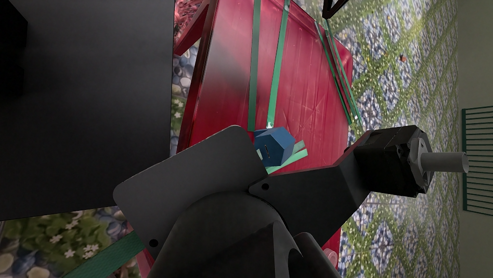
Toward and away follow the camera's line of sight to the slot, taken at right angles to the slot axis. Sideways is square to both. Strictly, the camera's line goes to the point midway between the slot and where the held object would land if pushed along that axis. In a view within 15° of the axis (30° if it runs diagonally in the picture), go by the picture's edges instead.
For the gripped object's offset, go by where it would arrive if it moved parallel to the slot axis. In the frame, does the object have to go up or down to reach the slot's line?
It has to go down in the frame.
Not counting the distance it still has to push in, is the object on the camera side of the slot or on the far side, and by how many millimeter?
On the far side, 3.1 mm.
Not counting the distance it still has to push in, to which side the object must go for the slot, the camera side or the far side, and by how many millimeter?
To the camera side, 3.1 mm.
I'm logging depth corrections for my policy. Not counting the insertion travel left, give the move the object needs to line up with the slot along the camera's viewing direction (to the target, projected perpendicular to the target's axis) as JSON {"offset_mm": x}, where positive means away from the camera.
{"offset_mm": -3.1}
